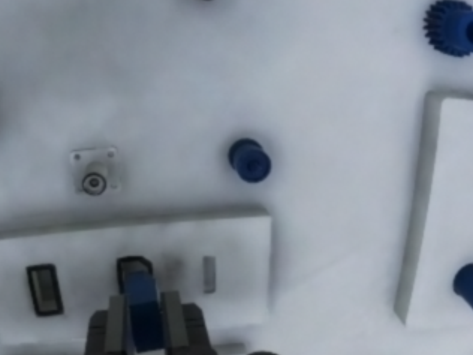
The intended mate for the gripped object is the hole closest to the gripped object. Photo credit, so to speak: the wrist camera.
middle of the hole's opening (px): (136, 282)
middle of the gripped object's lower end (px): (144, 290)
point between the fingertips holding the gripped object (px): (146, 326)
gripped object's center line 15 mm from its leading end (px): (145, 311)
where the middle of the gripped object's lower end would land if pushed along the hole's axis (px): (143, 282)
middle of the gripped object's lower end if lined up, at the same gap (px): (136, 290)
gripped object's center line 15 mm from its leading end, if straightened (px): (146, 311)
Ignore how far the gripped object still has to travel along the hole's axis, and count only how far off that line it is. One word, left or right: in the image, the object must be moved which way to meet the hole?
left
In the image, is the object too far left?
No
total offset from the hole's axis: 3.0 mm
